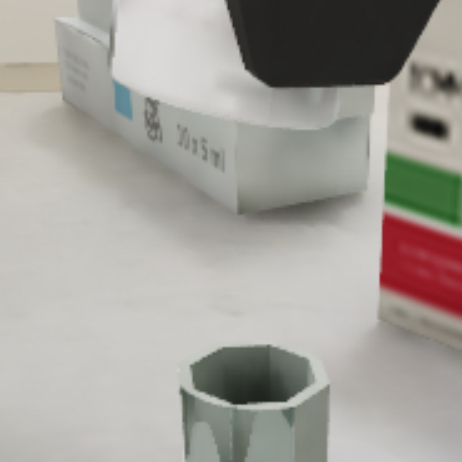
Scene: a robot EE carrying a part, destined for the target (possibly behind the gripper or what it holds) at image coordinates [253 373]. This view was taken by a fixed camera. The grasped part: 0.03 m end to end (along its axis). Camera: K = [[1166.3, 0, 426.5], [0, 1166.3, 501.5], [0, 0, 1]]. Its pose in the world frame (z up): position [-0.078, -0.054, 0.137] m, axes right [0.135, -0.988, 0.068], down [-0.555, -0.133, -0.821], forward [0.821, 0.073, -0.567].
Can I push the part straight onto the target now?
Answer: No. Swing the part's tail end 9.4° left and 5.2° to the near side, pivoting on its bottom. Move the part 2.4 mm right and 1.2 mm to the far side. Then slide it straight on.
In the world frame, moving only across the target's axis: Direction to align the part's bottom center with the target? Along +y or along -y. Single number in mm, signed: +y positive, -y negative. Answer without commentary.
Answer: -2.0
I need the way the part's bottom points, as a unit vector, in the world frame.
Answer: [-0.13, 0.13, -0.98]
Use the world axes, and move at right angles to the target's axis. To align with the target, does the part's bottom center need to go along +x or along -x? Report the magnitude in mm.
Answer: 1.8 mm +x
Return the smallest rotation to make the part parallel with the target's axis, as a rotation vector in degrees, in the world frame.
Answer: [-8, -8, 0]
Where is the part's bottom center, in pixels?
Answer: (223, 98)
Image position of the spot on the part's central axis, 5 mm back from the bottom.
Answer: (230, 44)
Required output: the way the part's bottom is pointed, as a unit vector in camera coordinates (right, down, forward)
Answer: [-0.22, 0.86, 0.46]
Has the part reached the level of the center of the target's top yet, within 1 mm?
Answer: no
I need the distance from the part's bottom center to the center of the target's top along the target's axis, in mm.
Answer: 30.8
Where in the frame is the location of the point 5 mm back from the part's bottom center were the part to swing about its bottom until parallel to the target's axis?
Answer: (221, 44)
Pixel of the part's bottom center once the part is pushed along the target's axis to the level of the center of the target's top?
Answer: (231, 379)
